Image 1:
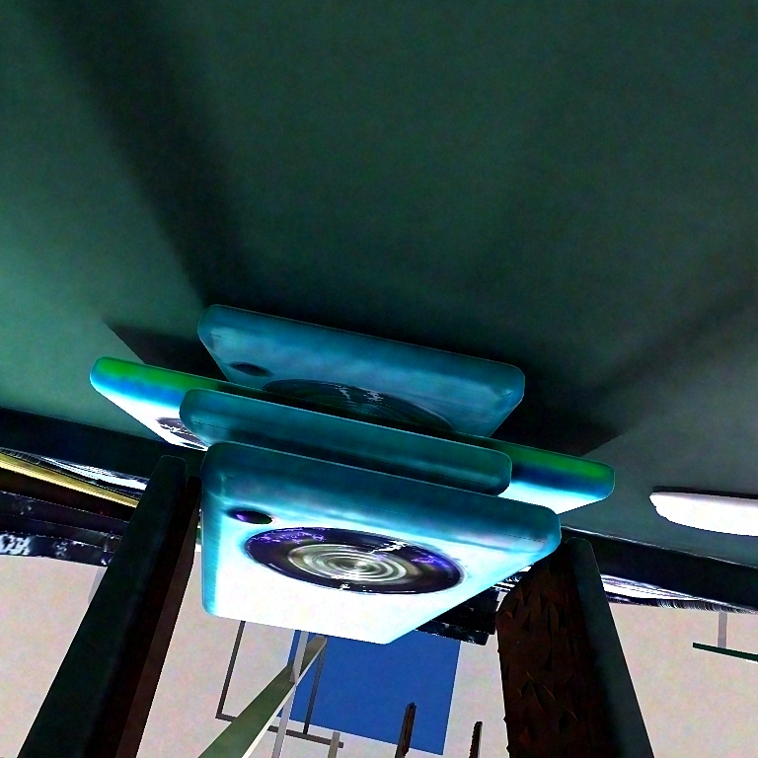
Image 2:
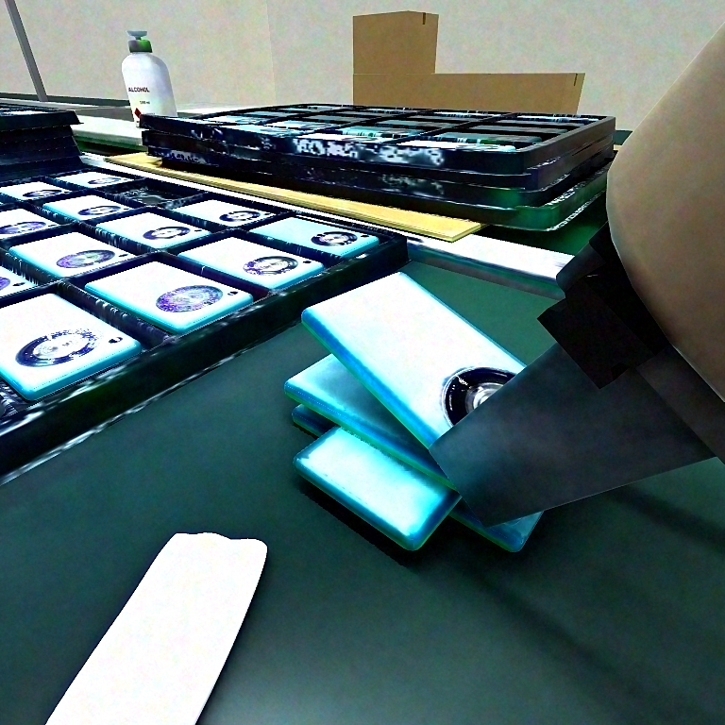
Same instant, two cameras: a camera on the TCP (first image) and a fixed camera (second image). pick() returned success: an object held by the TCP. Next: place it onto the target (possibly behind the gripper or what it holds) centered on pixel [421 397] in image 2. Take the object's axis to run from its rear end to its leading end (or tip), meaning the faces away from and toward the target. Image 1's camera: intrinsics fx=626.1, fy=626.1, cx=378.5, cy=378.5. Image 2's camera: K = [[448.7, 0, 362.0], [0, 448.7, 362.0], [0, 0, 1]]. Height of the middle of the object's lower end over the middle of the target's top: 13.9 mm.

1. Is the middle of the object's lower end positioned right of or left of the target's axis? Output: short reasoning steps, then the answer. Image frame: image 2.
Leading end at (440, 376), target at (421, 397)
Gap along the axis ≈ 13.9 mm
Pushed straight on, it lands at (437, 405)
Its miss has a component of 16.4 px right
Scale that way ≈ 2.58 px/mm
Offset = 16.4 / 2.58 = 6.4 mm
=> Right
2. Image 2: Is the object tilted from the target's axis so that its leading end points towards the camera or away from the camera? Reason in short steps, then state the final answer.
If it were straight, the object would be seen about 56° from end-on
It's seen about 46° from end-on
Its rear end leans 56 - 46 = 10° towards the camera, so its leading end points away from the camera
=> Away
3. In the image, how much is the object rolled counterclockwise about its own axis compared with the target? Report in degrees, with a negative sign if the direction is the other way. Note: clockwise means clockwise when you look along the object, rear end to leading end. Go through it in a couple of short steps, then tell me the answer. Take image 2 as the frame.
Across its leading end, its midline runs from (352, 299) to (561, 481)
Matched to the target, that would run from (336, 307) to (574, 464)
So it's rolled about 10° clockwise
=> -10
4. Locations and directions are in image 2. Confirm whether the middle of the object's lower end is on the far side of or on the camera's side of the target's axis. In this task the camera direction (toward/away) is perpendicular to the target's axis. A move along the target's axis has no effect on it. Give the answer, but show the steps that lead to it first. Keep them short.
Image 2: leading end at (440, 376), target at (421, 397)
Image 1: leading end at (334, 560), target at (346, 501)
Let g be the gap along the axis, d the offset away from image 2's camera, and s the offset to the right in image 2
s ≈ 6.4 mm
In image 2 it looks 8.5 mm out along the axis: 0.79 g + 0.61 d - 0.01 s = 8.5
In image 1 it looks 0.1 mm across the axis (right is positive): -0.85 d - 0.53 s = 0.1
Solving: g = 14.0 mm, d = -4.1 mm
=> Camera's side
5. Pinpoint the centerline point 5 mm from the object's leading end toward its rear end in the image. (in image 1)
(330, 584)
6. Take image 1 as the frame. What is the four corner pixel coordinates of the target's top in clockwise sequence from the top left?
(175, 427), (504, 498), (434, 539), (269, 503)
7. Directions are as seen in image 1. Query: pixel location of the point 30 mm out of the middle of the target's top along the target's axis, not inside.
(316, 634)
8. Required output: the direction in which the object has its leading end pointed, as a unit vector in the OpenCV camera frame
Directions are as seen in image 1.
[0.12, -0.84, 0.53]
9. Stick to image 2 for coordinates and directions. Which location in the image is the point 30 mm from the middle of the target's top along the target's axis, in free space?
(427, 331)
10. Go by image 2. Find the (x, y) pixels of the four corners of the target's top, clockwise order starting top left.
(283, 380), (363, 331), (578, 417), (518, 507)
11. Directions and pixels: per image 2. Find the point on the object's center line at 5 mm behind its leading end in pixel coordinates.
(444, 367)
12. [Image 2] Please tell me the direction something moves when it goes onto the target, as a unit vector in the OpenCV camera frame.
[0.01, 0.84, 0.55]
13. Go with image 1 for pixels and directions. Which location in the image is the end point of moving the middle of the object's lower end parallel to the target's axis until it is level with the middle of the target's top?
(348, 498)
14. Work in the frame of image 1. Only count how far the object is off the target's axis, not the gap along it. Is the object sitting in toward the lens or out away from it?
in
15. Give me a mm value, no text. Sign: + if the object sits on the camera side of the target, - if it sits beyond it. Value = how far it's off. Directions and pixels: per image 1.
7.6
